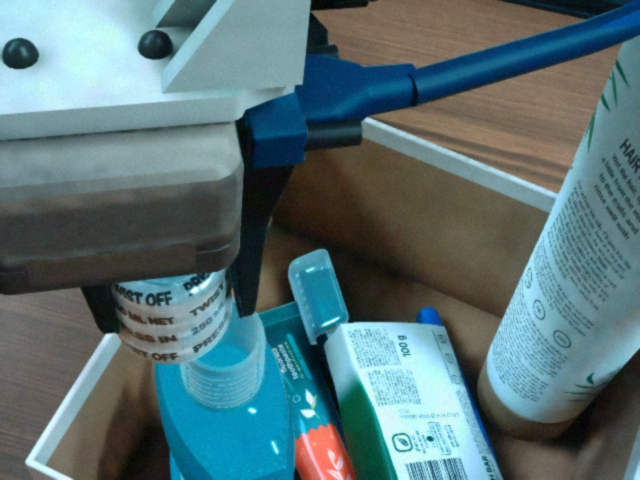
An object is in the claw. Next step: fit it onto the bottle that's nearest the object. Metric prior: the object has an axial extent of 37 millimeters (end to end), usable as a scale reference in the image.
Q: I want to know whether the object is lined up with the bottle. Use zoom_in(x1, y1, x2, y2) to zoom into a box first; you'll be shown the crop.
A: zoom_in(20, 150, 290, 420)
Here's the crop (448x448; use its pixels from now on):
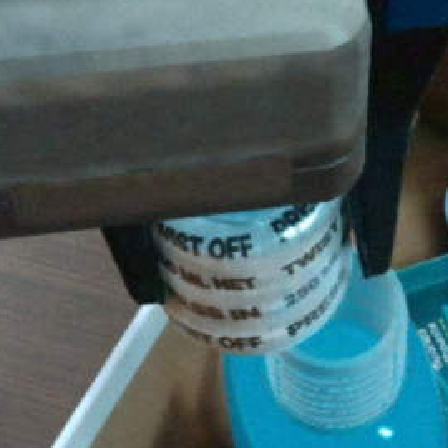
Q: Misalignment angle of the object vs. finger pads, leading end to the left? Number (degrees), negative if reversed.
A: -1
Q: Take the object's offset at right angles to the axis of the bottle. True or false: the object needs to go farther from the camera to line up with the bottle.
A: False
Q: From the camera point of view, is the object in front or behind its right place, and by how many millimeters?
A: Behind, 5.0 mm
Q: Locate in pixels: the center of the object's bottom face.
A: [253, 275]
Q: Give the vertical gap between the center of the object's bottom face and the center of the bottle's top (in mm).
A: 2.8
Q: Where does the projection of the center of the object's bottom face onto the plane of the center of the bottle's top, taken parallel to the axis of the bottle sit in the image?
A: [254, 283]
